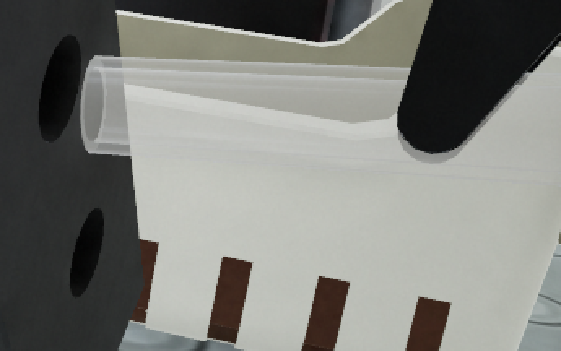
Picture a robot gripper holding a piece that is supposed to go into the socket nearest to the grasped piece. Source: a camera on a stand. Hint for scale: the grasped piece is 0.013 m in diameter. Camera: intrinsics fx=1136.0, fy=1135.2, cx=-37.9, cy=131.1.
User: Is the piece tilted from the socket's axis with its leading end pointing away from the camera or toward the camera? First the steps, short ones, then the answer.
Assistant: If it were straight, the piece would be seen about 73° from end-on
It's seen about 75° from end-on
Its back end leans 75 - 73 = 2° away from the camera, so its leading end points toward the camera
So: Toward

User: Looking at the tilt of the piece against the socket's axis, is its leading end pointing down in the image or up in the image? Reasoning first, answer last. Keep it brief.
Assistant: Leading end at (93, 104)
50 mm back along its center line: (510, 127)
If it were straight, that would be at (501, 192)
The difference has a component of 65.6 px up in the image
At about 8.66 px/mm, that's 65.6 / 8.66 = 7.6 mm
Its back end leans asin(7.6 / 50) = 9° that way, so its leading end points down in the image
So: Down

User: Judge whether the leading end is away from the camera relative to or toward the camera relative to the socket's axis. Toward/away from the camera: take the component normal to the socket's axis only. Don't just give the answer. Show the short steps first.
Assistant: Leading end at (93, 104), socket at (60, 89)
Gap along the axis ≈ 1.8 mm
Pushed straight in, it lands at (81, 102)
Its miss has a component of 23.0 px away from the camera
Scale that way ≈ 2.46 px/mm
Offset = 23.0 / 2.46 = 9.3 mm
So: Away

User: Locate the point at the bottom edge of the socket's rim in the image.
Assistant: (48, 143)

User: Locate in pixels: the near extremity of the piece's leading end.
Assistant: (80, 101)

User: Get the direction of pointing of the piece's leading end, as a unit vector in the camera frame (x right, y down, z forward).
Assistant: [-0.93, -0.06, 0.37]

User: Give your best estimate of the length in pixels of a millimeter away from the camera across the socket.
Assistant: 2.6
